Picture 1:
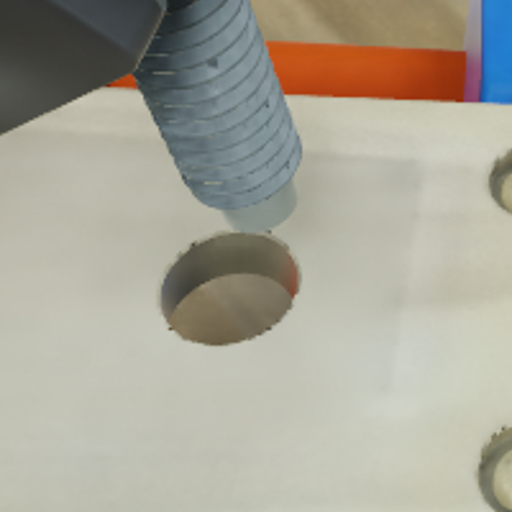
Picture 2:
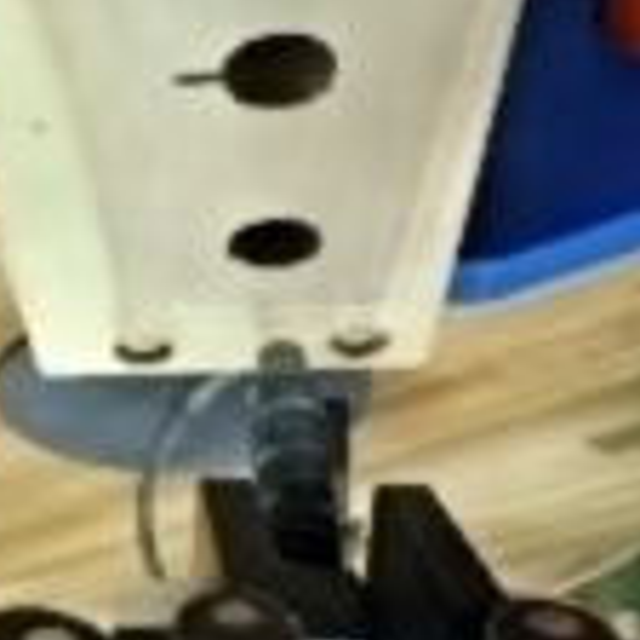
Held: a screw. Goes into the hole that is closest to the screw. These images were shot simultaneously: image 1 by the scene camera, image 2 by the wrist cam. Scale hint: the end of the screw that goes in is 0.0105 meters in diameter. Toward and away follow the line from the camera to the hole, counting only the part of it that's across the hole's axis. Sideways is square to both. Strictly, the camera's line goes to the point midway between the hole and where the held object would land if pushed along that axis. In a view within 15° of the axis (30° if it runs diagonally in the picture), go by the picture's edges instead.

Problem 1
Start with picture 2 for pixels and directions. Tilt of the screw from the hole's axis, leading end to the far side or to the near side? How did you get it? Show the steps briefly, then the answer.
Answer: If it were straight, the screw would be seen about 63° from end-on
It's seen about 51° from end-on
Its tail end leans 63 - 51 = 12° to the near side, so its leading end points to the far side
So: Far side
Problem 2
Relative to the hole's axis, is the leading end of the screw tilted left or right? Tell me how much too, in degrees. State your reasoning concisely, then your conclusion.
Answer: Leading end at (280, 354)
30 mm back along its center line: (297, 526)
If it were straight, that would be at (286, 546)
The difference has a component of 11.2 px right
At about 7.38 px/mm, that's 11.2 / 7.38 = 1.5 mm
Its tail end leans asin(1.5 / 30) = 3° that way, so its leading end points left
So: 3 degrees left
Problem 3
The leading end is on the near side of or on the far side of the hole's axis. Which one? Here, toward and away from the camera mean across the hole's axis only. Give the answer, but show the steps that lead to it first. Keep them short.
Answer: Picture 2: leading end at (280, 354), hole at (275, 245)
Picture 1: leading end at (262, 205), hole at (230, 285)
Let g be the gap along the axis, d the offset away from picture 2's camera, and s the offset to the right in picture 2
s ≈ 0.2 mm
In picture 2 it looks 16.1 mm out along the axis: 0.85 g + 0.52 d = 16.1
In picture 1 it looks 3.4 mm across the axis (right is positive): 0.98 d + 0.17 s = 3.4
Solving: g = 16.8 mm, d = 3.4 mm
So: Far side
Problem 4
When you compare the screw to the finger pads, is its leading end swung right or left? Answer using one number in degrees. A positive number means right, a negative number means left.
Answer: 0
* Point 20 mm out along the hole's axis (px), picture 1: (225, 192)
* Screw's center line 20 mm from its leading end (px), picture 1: (213, 89)
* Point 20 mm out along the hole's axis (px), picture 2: (278, 363)
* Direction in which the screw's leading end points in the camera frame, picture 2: [0.05, -0.81, 0.58]
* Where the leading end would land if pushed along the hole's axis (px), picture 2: (277, 257)
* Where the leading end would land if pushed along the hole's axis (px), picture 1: (264, 282)
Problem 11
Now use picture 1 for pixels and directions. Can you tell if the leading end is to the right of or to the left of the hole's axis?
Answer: Right
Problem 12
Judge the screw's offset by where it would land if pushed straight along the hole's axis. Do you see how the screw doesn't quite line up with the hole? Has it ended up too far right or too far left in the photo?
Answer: It's ended up too far right.
